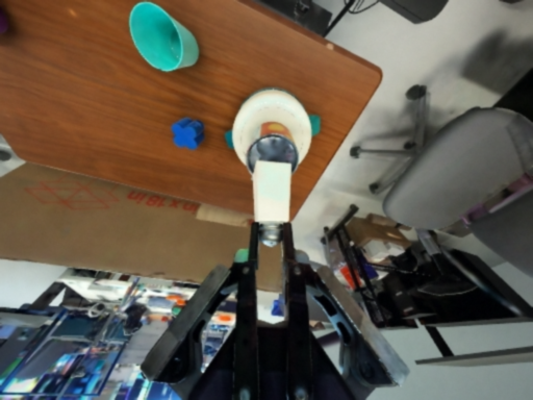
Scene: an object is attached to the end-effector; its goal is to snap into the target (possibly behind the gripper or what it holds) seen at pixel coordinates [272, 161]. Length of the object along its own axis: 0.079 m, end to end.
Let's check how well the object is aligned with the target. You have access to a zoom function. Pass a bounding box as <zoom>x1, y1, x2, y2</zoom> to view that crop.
<zoom>180, 120, 350, 290</zoom>
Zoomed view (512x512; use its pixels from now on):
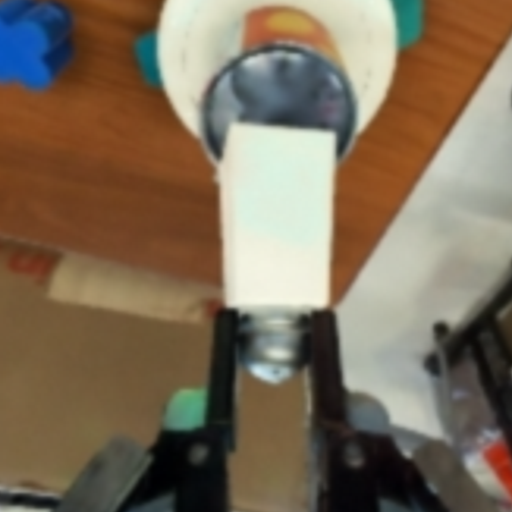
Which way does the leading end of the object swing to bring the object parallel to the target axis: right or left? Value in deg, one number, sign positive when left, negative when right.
+2
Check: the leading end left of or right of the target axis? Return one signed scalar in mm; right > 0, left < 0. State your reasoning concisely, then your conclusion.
Leading end at (273, 149), target at (277, 126)
Gap along the axis ≈ 24.6 mm
Pushed straight in, it lands at (272, 119)
Its miss has a component of 5.0 px left
Scale that way ≈ 2.51 px/mm
Offset = 5.0 / 2.51 = 2.0 mm
=> -2.0
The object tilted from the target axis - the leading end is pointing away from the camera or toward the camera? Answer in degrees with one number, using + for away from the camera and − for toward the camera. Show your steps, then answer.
If it were straight, the object would be seen about 29° from end-on
It's seen about 63° from end-on
Its rear end leans 63 - 29 = 34° away from the camera, so its leading end points toward the camera
=> -34
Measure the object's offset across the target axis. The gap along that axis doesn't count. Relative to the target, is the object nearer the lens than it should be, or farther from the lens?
Nearer
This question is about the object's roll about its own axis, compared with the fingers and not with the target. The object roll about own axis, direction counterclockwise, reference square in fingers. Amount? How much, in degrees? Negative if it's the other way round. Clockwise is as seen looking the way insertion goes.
-10
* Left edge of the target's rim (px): (206, 129)
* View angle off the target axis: 26 deg
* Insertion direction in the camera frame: [0.01, -0.64, 0.77]
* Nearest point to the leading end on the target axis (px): (279, 156)
